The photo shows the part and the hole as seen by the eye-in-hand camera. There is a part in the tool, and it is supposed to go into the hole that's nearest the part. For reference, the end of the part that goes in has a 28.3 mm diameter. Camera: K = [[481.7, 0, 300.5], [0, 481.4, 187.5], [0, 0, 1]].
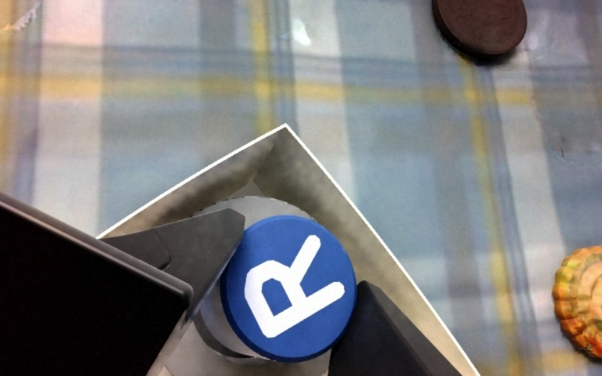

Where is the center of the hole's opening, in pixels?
(254, 297)

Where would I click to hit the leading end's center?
(255, 295)

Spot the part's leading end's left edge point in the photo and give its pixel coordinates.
(197, 294)

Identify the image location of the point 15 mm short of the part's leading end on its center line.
(272, 291)

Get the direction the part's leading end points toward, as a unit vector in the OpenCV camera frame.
[-0.33, 0.26, 0.91]

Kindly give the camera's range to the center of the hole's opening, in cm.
12.5 cm

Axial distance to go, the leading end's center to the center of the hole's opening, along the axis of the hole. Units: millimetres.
Can't tell exactly when looking along the axis: about 0 to 9 mm. A side view would settle it.

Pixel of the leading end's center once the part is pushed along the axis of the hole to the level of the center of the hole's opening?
(253, 295)

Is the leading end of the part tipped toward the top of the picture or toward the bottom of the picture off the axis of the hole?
down

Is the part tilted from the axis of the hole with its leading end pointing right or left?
left

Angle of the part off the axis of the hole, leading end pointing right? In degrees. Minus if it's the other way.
-5

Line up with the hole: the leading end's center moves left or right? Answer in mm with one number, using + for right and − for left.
0
